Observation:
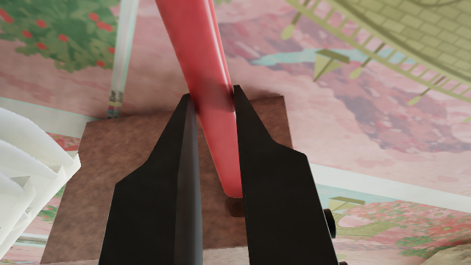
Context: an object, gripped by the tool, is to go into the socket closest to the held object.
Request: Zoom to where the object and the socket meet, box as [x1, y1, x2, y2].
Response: [200, 130, 320, 250]
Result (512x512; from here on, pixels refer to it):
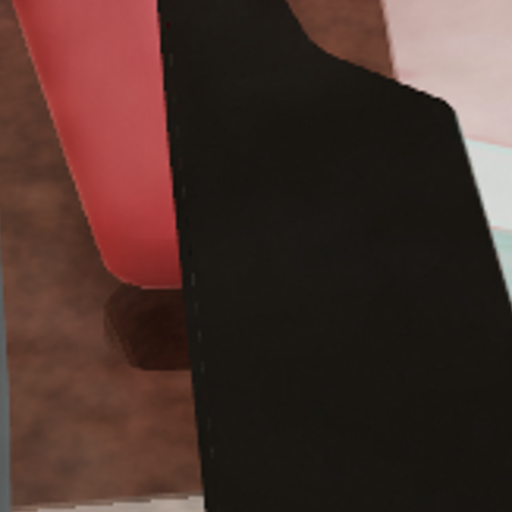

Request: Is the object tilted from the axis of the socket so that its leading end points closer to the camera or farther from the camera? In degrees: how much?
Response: 0.0°

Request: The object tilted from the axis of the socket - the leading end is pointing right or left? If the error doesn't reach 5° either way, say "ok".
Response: ok

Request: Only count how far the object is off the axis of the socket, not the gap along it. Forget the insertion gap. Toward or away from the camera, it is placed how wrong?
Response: Too far away from the camera

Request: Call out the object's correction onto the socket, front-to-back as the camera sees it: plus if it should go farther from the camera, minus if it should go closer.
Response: -4 mm

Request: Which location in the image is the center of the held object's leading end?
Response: [181, 277]

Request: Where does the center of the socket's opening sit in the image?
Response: [198, 315]

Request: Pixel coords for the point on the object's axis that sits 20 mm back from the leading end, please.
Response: [153, 182]

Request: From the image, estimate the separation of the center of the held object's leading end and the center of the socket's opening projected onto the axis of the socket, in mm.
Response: 2

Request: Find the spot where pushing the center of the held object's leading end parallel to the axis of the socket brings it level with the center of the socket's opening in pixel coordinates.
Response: [183, 284]

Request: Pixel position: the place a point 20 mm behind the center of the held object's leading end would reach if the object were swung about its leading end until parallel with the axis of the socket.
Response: [150, 183]

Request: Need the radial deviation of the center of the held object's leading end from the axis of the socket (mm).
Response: 4
